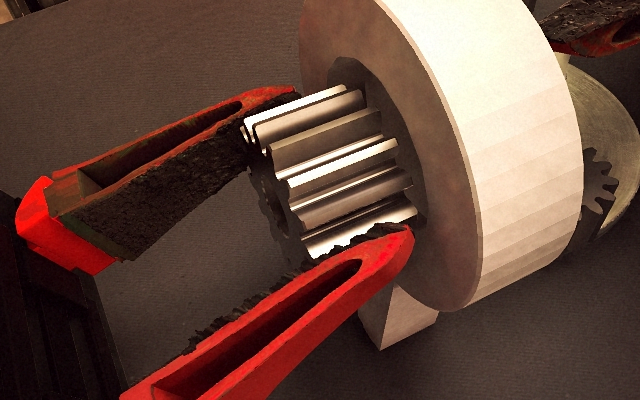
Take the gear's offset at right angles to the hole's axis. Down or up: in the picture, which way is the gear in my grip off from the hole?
down
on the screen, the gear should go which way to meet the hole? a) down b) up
b
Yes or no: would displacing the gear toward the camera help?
Yes
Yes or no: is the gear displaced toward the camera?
No
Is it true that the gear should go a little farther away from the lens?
No
